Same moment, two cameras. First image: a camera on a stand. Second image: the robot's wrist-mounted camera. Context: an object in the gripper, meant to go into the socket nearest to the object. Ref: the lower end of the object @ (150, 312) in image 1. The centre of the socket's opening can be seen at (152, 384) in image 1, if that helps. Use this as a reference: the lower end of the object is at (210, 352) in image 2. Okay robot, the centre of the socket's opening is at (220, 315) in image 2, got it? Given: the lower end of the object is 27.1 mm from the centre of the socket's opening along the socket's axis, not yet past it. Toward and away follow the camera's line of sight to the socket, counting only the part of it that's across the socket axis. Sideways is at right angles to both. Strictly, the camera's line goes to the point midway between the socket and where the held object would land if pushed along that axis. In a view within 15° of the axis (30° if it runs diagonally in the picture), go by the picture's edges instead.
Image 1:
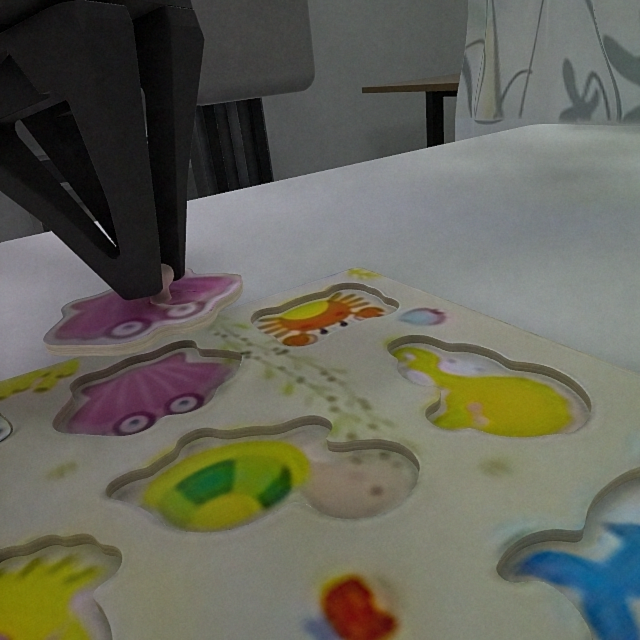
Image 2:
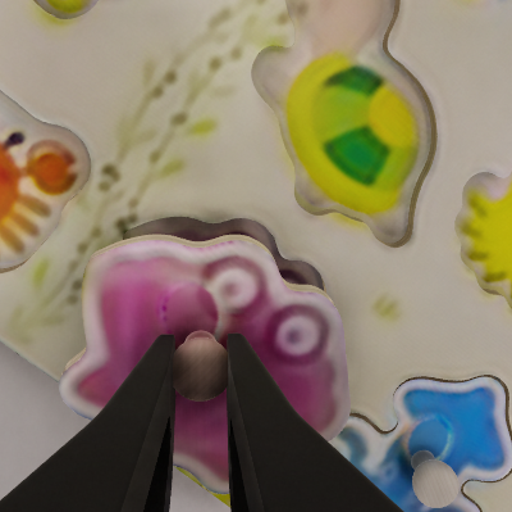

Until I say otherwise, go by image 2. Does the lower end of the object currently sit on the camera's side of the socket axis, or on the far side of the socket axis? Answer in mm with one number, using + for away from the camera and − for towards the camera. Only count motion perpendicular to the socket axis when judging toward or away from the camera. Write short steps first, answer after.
Image 2: leading end at (210, 352), socket at (220, 315)
Image 1: leading end at (150, 312), socket at (152, 384)
Let g be the gap along the axis, d the offset away from image 2's camera, and s the offset to the right in image 2
s ≈ -3.0 mm
In image 2 it looks 7.4 mm out along the axis: 0.45 g + 0.89 d + 0.02 s = 7.4
In image 1 it looks 23.3 mm out along the axis: 0.88 g + 0.3 d - 0.37 s = 23.3
Solving: g = 27.0 mm, d = -5.3 mm
=> -5.3
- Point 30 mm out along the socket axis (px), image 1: (129, 308)
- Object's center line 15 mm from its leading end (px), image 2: (212, 395)
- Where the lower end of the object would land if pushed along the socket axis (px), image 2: (208, 296)
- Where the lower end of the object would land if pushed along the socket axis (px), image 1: (170, 380)
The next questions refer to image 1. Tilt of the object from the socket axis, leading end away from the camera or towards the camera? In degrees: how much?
0°
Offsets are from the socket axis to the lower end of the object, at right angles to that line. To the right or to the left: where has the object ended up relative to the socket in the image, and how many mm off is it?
To the right, 6.2 mm
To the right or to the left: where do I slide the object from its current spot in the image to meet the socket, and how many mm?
To the left, 6.2 mm
